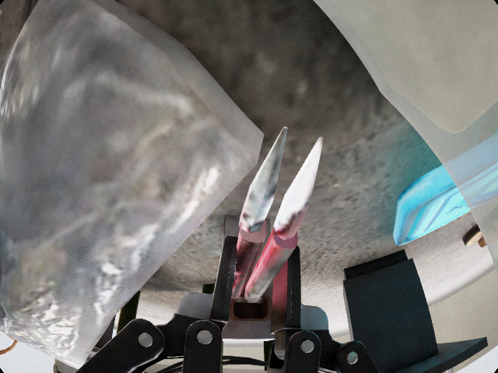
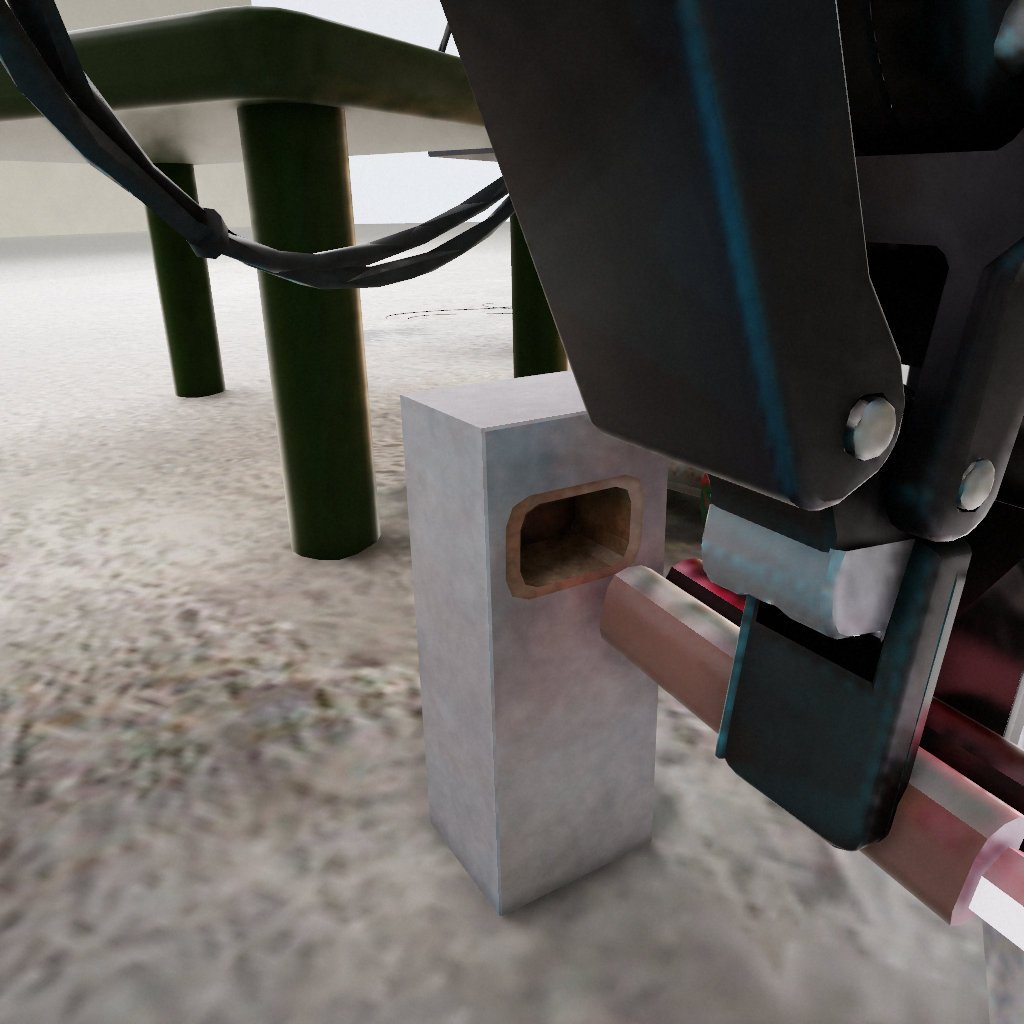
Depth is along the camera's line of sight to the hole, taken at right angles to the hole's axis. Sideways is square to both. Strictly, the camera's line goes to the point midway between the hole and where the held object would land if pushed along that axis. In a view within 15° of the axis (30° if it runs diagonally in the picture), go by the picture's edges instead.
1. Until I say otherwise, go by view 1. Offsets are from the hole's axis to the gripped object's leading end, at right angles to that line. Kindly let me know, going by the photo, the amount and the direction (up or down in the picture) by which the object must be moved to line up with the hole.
Down, 9 mm

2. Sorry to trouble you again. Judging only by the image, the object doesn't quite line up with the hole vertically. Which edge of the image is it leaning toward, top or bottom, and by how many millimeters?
Top, 9 mm

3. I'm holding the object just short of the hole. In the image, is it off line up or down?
up

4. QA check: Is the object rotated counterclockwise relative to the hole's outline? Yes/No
No

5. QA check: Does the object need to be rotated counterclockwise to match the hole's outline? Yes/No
Yes

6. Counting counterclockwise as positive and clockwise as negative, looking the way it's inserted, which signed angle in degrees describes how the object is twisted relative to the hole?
-7°

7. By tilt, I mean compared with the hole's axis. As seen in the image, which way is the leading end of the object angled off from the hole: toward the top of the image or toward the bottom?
bottom

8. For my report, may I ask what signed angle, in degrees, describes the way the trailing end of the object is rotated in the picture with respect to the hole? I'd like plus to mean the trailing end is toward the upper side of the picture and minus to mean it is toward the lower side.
+5°

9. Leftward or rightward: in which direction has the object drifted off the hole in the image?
Leftward
